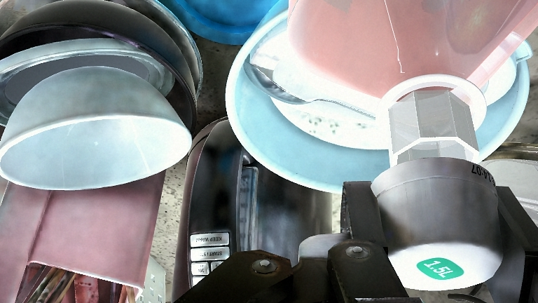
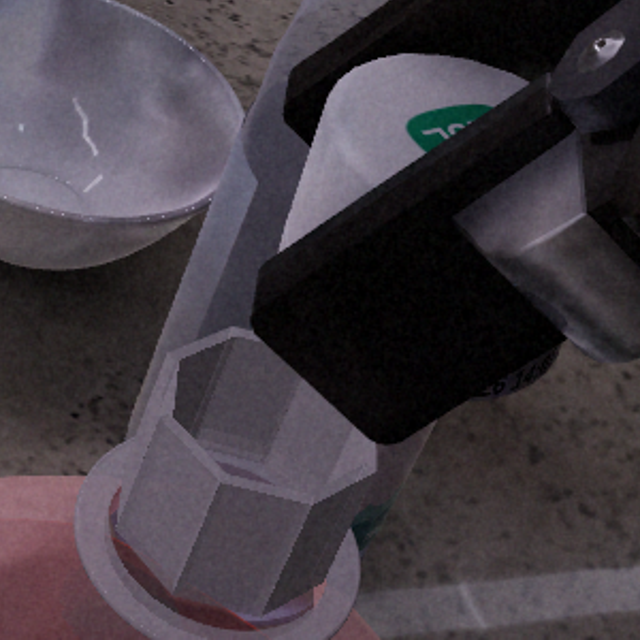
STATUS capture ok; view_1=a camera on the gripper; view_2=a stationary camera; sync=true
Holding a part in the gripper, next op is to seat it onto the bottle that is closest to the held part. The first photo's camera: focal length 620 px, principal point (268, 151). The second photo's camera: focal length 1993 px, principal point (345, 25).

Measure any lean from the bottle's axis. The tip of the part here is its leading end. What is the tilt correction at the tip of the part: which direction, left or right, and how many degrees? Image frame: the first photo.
Left, 2°

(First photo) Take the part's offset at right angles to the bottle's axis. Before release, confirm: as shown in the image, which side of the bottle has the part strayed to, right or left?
Left

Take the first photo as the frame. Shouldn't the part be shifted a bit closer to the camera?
No

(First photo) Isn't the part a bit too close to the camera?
Yes

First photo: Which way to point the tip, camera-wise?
Away from the camera.

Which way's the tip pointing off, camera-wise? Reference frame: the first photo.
Toward the camera.

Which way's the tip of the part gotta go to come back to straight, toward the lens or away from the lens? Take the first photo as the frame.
Away
